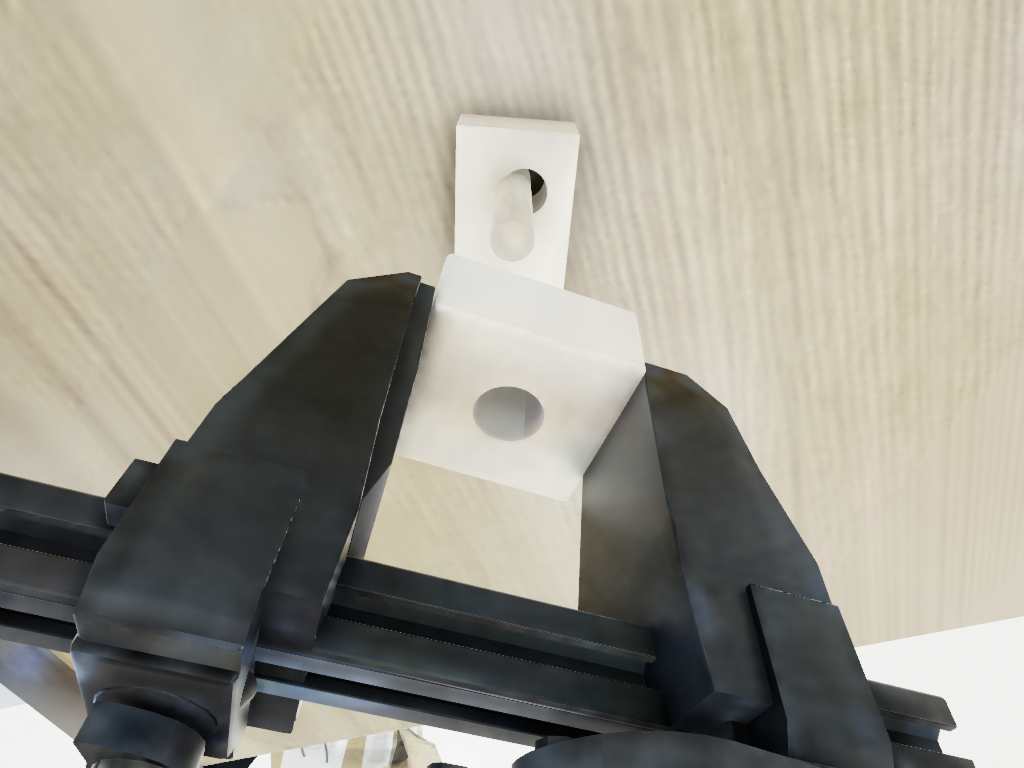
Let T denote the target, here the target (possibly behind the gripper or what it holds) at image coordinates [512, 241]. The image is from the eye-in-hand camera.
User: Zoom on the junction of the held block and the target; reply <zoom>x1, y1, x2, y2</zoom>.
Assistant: <zoom>360, 170, 720, 530</zoom>
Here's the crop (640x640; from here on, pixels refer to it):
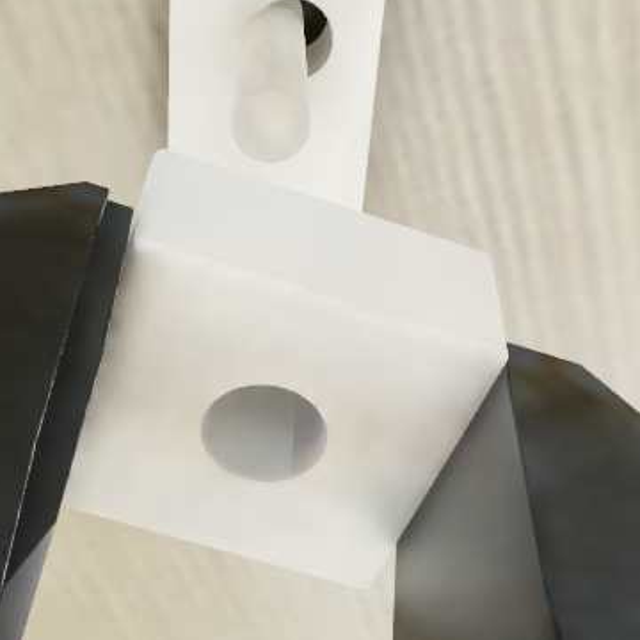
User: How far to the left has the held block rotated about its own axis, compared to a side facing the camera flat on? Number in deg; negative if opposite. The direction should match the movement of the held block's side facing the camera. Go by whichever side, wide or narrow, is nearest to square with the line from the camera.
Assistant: -14
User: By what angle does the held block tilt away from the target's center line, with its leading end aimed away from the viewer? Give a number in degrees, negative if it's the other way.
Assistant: -6
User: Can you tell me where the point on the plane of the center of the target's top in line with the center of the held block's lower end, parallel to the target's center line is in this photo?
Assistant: [275, 184]
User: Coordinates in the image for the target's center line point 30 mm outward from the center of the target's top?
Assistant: [268, 241]
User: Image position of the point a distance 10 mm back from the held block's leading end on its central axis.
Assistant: [268, 398]
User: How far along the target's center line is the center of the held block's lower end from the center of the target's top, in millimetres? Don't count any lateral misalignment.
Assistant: 34.0 mm
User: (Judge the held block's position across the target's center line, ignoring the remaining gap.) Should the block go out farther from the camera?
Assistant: No
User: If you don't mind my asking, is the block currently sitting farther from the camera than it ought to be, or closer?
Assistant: farther
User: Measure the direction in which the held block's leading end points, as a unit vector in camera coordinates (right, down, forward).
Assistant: [0.06, -0.62, 0.78]
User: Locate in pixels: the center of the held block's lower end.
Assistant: [274, 330]
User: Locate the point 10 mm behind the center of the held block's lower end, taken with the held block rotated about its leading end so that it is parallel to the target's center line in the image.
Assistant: [274, 389]
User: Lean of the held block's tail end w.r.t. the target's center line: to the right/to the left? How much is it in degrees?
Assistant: Left, 3 deg
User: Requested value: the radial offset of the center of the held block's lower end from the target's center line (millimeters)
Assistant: 7.1 mm
